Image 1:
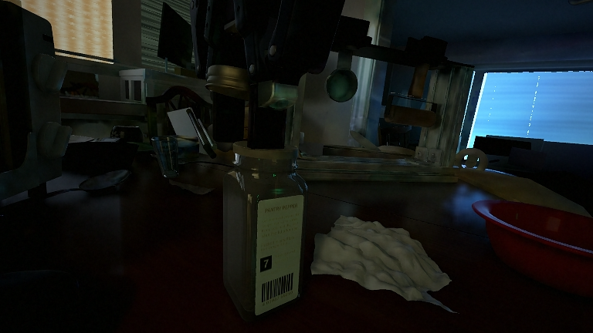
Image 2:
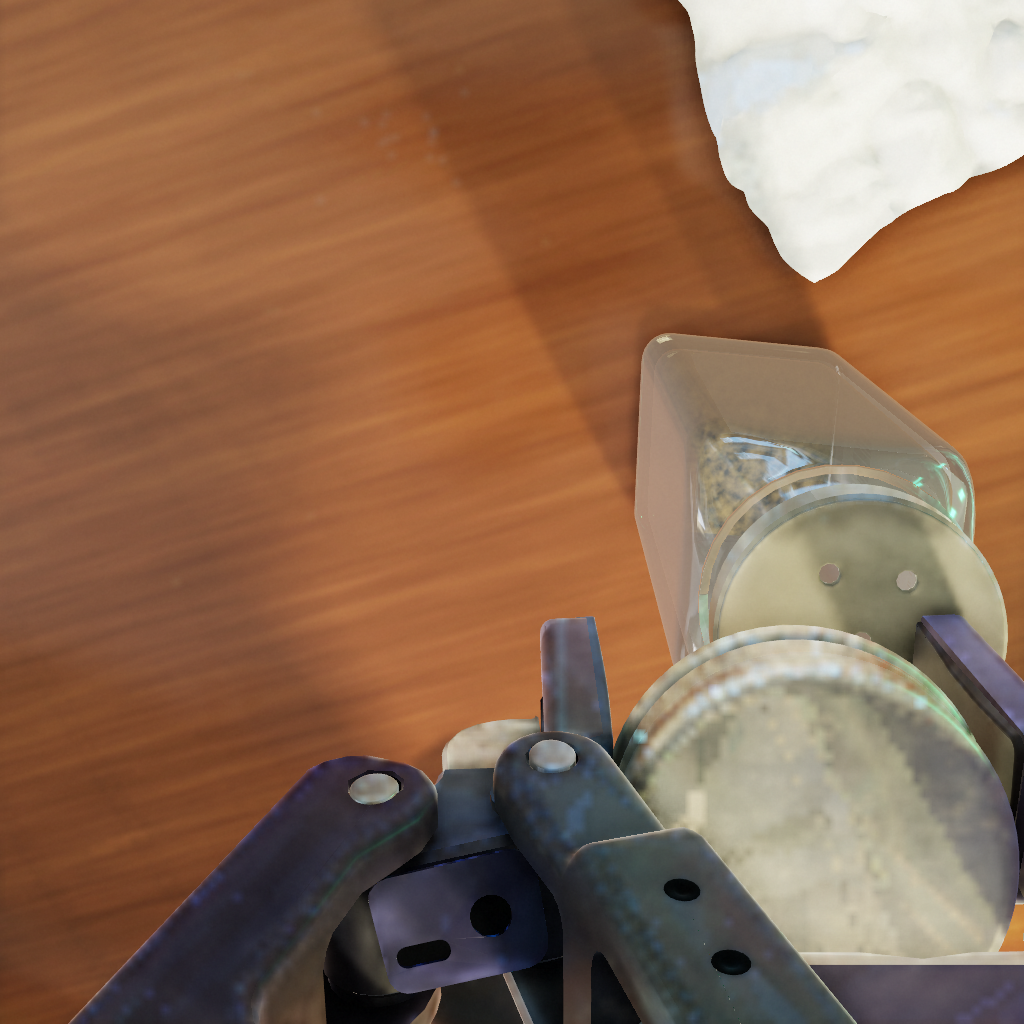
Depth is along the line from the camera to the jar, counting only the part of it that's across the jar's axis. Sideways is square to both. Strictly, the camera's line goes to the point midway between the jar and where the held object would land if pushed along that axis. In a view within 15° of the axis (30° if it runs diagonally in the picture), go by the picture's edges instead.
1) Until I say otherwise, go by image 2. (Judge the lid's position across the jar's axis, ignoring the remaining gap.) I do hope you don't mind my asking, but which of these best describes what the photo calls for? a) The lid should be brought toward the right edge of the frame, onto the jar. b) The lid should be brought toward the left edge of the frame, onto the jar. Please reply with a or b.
a
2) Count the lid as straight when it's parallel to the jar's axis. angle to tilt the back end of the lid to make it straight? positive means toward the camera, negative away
-6°
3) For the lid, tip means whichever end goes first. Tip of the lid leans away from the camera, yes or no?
Yes
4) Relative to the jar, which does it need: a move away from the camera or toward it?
toward
